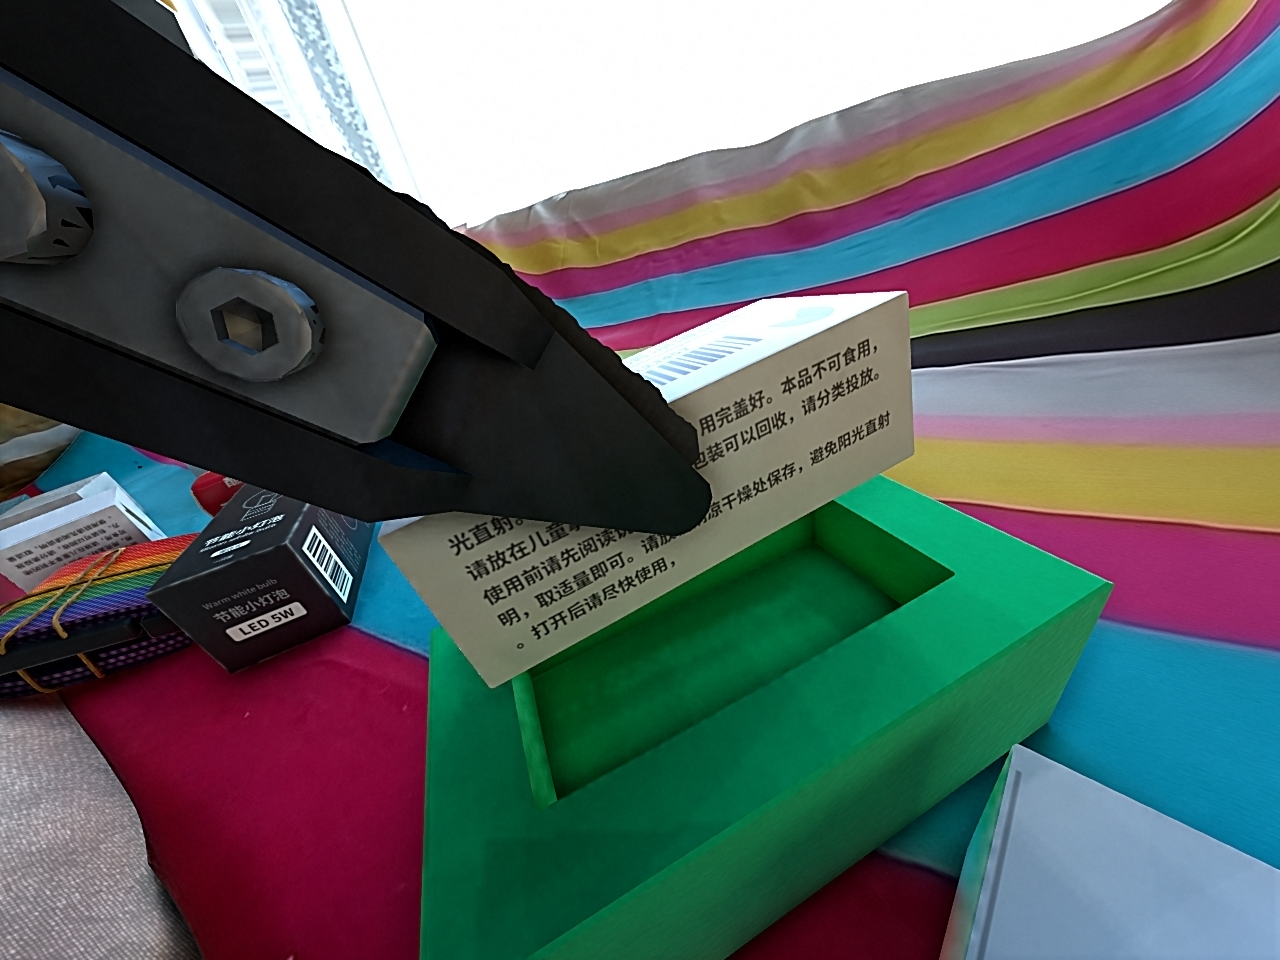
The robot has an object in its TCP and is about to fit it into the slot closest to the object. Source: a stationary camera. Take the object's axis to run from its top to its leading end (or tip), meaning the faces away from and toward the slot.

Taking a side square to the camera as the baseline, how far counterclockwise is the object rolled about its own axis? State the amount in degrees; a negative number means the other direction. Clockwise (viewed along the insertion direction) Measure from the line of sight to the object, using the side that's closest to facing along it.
15

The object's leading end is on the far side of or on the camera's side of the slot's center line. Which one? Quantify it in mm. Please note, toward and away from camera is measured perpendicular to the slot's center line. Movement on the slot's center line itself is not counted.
Far side, 8.0 mm

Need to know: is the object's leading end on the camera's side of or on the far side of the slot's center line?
Far side

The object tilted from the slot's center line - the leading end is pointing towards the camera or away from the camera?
Towards

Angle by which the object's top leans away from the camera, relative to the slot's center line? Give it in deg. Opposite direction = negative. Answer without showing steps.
3

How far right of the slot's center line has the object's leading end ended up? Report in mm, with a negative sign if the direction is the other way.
-3.6

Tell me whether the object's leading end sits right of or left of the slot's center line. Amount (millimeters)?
Left, 3.6 mm
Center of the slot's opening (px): (714, 603)
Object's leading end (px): (678, 516)
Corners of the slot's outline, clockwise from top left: (502, 628), (812, 487), (958, 573), (534, 815)
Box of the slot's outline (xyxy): [502, 487, 958, 815]
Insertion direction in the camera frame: [0.21, 0.84, 0.50]
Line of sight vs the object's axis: 57 degrees
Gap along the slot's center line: 14.6 mm
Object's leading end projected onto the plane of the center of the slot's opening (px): (690, 575)
